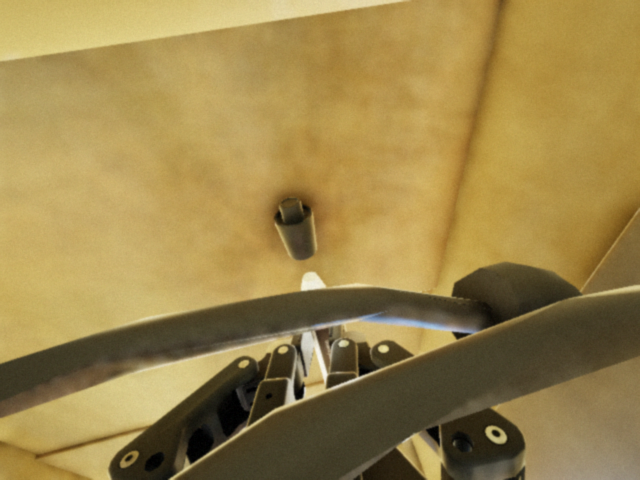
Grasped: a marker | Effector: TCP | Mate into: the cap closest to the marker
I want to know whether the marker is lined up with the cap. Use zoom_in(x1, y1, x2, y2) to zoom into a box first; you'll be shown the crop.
zoom_in(260, 210, 360, 310)
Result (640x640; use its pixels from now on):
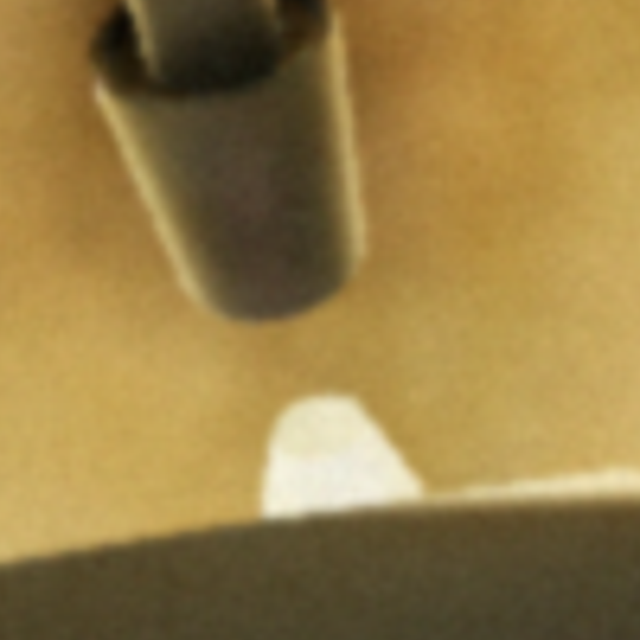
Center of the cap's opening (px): [273, 259]
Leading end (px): [319, 427]
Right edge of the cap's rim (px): [358, 235]
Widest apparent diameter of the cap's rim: 176 px
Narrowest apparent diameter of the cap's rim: 112 px
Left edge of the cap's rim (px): [188, 282]
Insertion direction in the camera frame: [-0.16, -0.77, -0.62]
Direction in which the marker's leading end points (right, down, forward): [-0.17, -0.82, -0.55]
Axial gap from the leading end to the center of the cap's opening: 12.0 mm
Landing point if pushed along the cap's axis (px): [291, 325]
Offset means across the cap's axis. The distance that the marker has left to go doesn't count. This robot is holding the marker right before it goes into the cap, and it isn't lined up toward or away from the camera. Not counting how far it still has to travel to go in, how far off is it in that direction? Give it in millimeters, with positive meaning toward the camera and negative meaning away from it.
+8.6 mm
